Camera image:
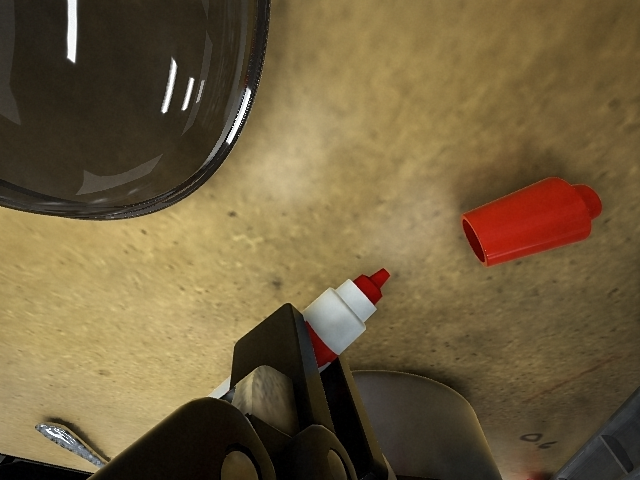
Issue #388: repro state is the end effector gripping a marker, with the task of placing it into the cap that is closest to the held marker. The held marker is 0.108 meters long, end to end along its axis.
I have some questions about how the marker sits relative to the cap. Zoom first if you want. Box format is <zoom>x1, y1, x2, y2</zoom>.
<zoom>290, 120, 580, 410</zoom>
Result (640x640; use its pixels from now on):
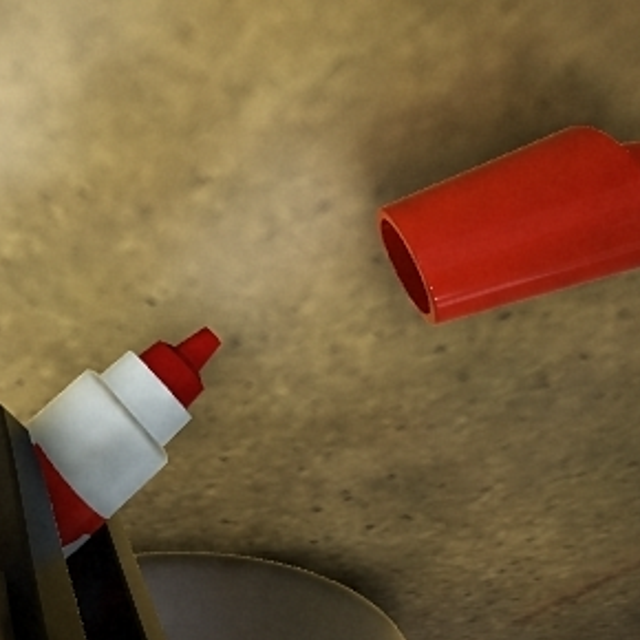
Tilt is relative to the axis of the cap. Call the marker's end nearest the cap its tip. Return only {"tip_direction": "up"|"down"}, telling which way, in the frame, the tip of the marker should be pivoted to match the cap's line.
{"tip_direction": "down"}
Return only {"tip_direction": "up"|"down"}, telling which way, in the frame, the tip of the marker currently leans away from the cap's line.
{"tip_direction": "up"}
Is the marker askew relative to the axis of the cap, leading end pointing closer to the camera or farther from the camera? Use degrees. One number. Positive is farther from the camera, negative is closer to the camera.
17
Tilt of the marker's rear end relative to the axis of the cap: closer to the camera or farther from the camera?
Closer
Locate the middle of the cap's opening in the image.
(404, 266)
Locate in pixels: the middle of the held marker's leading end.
(212, 335)
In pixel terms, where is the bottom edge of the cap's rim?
(427, 314)
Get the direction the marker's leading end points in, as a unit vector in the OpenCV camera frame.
[0.75, -0.66, 0.06]
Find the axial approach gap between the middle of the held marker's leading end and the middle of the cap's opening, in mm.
25.9 mm
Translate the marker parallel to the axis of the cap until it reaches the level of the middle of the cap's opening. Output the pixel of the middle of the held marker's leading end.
(408, 266)
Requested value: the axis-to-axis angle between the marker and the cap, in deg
28°
